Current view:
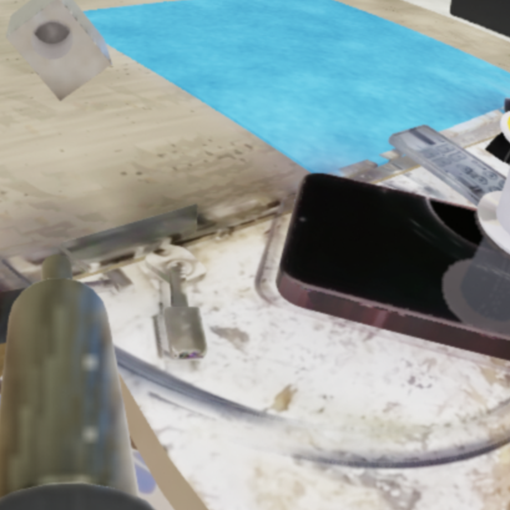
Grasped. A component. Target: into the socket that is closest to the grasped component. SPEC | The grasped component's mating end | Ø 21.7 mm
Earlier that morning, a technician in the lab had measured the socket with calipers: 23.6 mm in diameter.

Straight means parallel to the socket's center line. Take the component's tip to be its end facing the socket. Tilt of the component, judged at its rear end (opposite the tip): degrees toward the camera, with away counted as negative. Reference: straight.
13°
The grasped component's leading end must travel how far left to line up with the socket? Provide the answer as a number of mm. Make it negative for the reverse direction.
0.3
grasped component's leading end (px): (56, 267)
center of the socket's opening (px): (52, 39)
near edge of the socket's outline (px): (51, 19)
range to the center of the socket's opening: 33.6 cm
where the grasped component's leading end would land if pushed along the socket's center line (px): (52, 40)
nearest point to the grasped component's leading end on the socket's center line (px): (55, 267)
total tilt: 13°
